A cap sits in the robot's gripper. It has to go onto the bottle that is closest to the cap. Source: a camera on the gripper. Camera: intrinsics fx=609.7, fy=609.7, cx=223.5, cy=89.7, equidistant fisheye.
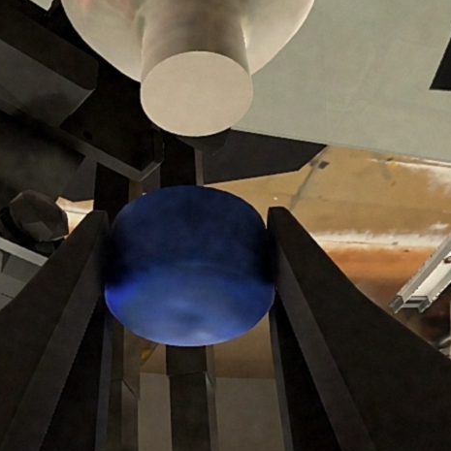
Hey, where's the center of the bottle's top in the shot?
[196, 96]

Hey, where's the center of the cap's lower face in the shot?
[188, 239]

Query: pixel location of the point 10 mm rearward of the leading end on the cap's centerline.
[189, 284]

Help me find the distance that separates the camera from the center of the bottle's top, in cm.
13.0 cm

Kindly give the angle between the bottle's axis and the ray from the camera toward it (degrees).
42

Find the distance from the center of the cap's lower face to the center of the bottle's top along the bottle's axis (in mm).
33

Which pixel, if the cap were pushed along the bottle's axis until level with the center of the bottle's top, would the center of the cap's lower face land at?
[182, 114]

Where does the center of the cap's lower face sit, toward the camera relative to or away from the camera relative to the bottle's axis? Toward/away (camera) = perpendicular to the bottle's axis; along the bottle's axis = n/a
away

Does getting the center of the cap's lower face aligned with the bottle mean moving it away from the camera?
no

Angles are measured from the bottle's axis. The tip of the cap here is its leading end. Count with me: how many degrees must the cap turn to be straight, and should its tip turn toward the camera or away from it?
5 degrees, toward the camera.

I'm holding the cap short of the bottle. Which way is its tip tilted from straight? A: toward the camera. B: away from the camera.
B
